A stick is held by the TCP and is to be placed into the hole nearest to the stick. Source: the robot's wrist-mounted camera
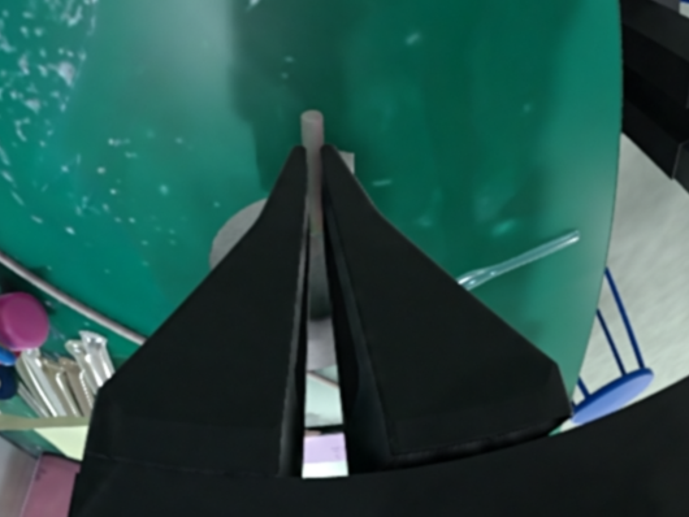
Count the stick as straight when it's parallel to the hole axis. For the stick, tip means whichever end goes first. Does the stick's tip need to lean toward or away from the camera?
It needs to lean toward the camera.

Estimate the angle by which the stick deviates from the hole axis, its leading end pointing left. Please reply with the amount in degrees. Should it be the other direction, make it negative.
1

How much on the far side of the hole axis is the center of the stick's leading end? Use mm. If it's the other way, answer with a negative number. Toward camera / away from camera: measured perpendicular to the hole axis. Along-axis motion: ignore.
2.2

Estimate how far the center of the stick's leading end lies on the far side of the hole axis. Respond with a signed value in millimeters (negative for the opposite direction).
2.2

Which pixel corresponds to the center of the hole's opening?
(301, 247)

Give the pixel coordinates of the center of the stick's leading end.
(315, 228)

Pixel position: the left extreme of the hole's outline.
(281, 249)

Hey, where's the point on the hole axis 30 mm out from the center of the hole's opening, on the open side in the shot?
(292, 159)

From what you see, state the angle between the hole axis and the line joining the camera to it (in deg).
44 degrees

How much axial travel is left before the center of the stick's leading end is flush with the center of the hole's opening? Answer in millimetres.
4.9 mm

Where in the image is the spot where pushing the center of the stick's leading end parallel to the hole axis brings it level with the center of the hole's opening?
(316, 240)
